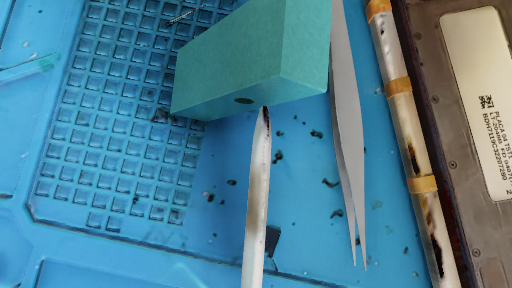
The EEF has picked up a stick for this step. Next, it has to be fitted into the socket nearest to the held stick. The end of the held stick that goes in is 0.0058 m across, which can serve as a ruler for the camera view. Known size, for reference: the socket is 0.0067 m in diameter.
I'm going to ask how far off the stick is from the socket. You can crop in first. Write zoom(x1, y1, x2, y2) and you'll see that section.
zoom(210, 80, 330, 200)
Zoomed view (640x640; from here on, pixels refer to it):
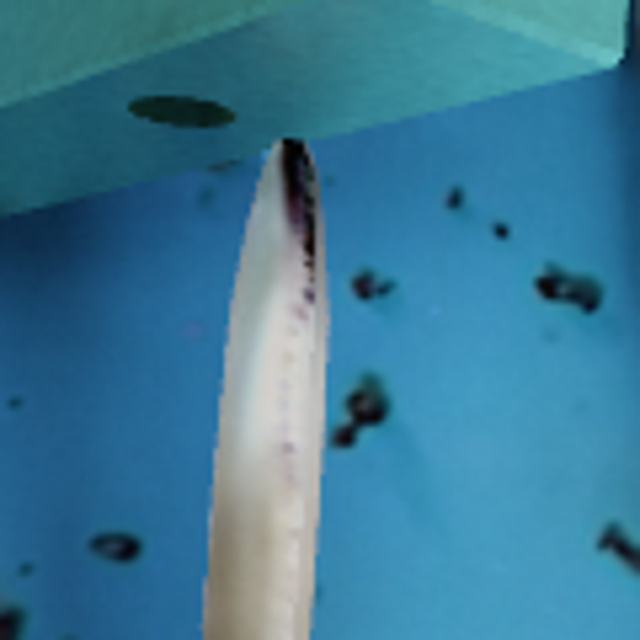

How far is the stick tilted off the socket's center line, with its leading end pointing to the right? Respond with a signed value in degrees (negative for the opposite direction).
-0.5

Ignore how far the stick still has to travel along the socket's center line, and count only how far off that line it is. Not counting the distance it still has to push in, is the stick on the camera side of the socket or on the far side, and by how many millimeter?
On the camera side, 3.5 mm.

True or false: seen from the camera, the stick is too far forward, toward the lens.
True

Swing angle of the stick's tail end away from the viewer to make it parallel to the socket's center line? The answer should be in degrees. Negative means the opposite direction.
+0.1

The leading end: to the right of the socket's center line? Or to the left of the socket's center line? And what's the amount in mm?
6.7 mm right
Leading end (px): (292, 143)
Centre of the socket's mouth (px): (182, 112)
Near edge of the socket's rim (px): (182, 96)
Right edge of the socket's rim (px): (237, 117)
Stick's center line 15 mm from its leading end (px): (272, 397)
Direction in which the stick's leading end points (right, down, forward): [0.08, -0.99, 0.14]
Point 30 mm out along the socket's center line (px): (135, 611)
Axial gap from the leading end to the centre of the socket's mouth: 2.2 mm
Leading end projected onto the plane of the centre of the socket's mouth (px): (295, 106)
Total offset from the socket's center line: 7.5 mm
